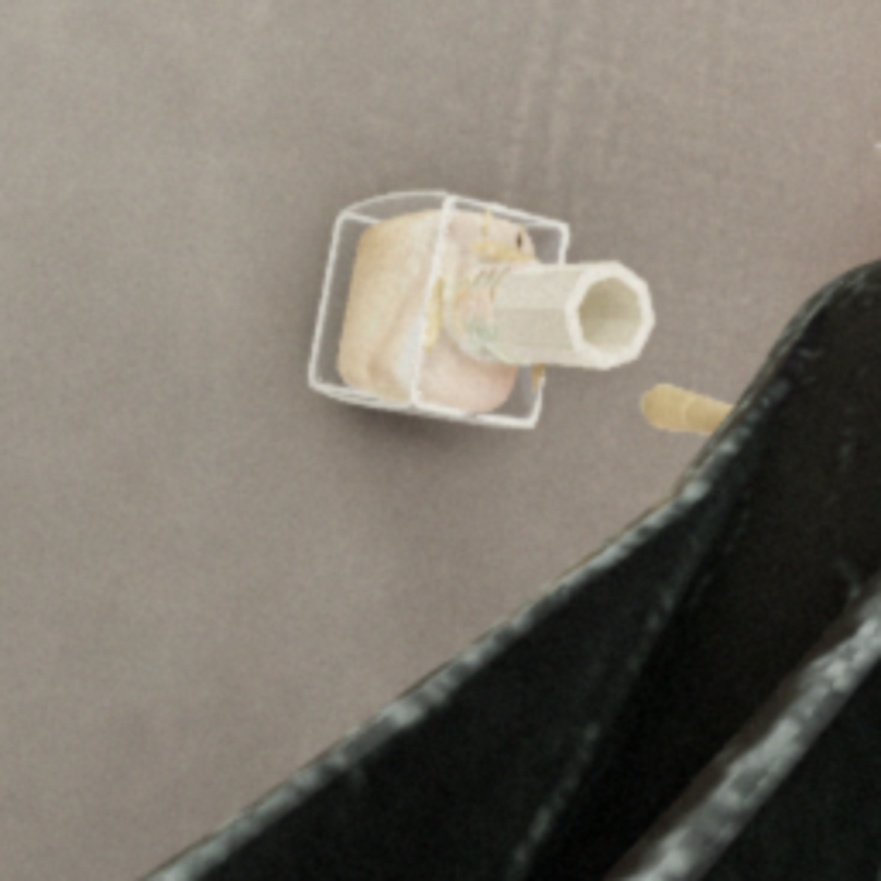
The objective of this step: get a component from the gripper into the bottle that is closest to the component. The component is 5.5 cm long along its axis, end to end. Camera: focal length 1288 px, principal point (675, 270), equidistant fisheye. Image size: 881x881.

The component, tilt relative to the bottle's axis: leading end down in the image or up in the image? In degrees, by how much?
3° up
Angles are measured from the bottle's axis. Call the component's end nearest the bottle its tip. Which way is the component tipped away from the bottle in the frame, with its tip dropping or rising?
rising
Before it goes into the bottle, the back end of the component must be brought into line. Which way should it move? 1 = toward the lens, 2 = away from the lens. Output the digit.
2
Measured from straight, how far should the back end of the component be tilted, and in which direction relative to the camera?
5°, away from the camera
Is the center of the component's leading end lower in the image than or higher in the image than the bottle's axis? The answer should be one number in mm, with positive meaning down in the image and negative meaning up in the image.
8.8
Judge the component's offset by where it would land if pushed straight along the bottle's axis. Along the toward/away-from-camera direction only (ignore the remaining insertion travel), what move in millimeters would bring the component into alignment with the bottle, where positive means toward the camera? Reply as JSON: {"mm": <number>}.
{"mm": 3.1}
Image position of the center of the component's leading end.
(647, 403)
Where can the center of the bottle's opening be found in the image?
(610, 315)
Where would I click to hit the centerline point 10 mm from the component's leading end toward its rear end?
(698, 414)
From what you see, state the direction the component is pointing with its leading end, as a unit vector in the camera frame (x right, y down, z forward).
[-0.51, -0.02, 0.86]
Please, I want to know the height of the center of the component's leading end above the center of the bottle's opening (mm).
3.5
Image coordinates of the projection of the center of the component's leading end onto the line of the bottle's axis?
(628, 316)
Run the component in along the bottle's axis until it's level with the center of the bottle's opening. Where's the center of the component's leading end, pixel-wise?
(629, 400)
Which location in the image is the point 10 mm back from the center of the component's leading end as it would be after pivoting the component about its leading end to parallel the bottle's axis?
(706, 409)
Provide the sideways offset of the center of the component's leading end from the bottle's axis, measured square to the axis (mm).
9.3
